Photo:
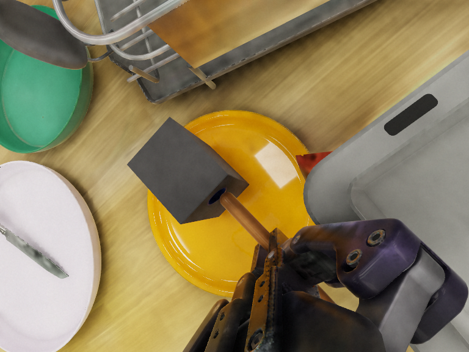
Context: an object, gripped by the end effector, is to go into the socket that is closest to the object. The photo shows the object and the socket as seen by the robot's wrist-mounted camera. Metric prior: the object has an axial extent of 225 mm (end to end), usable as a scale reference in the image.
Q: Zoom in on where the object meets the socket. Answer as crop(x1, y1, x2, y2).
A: crop(170, 170, 270, 270)
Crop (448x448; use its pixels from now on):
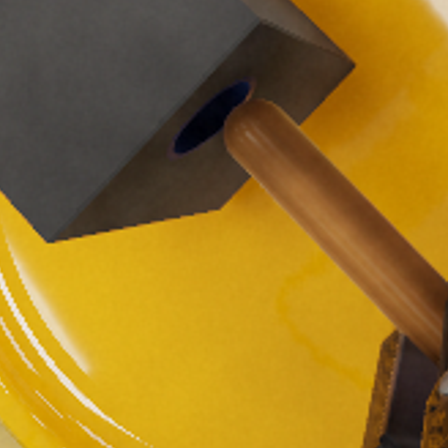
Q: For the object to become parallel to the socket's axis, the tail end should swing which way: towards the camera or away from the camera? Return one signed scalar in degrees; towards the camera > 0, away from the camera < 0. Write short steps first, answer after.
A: If it were straight, the object would be seen about 78° from end-on
It's seen about 85° from end-on
Its tail end leans 85 - 78 = 7° away from the camera, so its leading end points towards the camera
Answer: 7
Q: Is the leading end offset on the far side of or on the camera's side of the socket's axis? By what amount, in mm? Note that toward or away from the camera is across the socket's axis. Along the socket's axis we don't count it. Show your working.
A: Leading end at x=233, y=108, socket at x=212, y=118
Gap along the axis ≈ 2.4 mm
Pushed straight in, it lands at x=223, y=97
Its miss has a component of 7.3 px towards the camera
Scale that way ≈ 1.43 px/mm
Offset = 7.3 / 1.43 = 5.1 mm
Answer: Camera's side, 5.1 mm
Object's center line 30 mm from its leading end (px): x=371, y=250
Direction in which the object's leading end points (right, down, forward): [-0.70, -0.71, 0.10]
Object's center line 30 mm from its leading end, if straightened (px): x=373, y=249
